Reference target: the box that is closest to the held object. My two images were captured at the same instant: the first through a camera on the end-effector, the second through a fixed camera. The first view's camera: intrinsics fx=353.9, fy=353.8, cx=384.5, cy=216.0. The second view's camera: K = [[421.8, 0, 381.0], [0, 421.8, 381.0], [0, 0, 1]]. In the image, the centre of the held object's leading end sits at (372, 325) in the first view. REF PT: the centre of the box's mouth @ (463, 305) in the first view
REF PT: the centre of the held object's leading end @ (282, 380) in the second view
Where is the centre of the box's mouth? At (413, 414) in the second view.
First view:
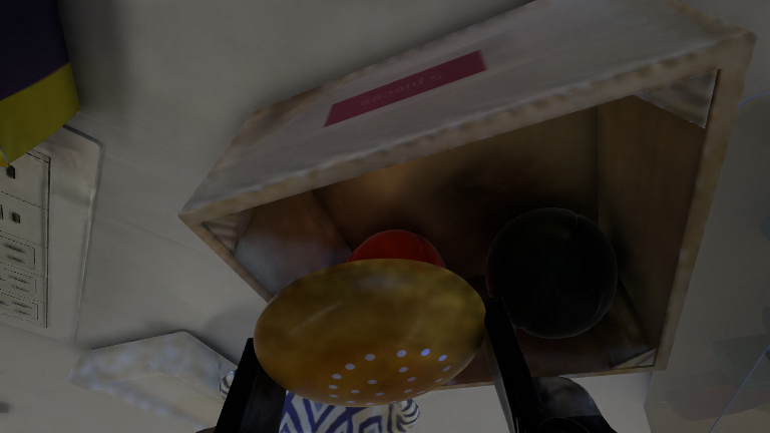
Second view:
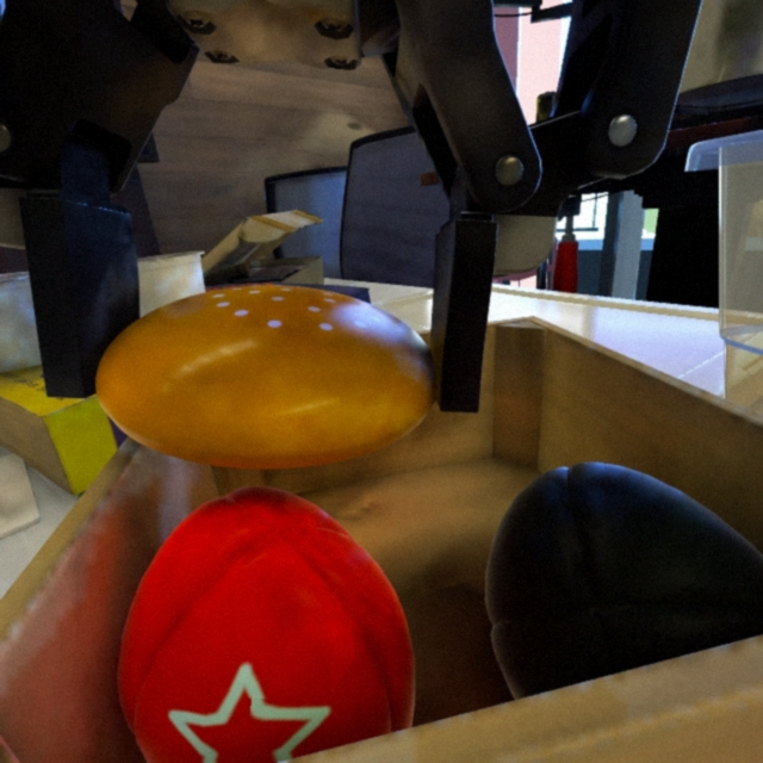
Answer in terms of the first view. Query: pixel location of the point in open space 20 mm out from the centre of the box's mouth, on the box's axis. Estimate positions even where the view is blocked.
(470, 363)
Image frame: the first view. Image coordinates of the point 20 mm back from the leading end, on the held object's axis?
(378, 389)
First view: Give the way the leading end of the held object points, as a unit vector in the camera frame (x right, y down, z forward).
[-0.11, -0.68, 0.72]
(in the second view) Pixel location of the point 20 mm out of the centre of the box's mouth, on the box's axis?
(408, 330)
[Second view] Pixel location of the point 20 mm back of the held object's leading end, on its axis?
(282, 296)
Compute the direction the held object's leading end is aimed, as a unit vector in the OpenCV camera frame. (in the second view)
[-0.09, 0.90, 0.42]
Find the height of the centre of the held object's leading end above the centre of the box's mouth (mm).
9 mm
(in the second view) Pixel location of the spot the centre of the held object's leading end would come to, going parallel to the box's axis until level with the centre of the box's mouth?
(289, 415)
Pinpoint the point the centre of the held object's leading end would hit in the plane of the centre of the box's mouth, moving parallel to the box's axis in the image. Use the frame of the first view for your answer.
(374, 302)
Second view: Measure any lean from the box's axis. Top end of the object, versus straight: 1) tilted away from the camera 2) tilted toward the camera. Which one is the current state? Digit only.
2
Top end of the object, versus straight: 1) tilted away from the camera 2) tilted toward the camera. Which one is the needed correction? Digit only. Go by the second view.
1
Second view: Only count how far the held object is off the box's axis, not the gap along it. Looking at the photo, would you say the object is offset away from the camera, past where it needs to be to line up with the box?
Yes
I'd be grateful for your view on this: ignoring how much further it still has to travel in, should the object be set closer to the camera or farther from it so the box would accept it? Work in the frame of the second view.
closer
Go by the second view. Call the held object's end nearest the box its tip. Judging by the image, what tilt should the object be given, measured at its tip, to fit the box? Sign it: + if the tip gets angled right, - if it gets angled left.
10°
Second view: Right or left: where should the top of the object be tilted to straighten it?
left
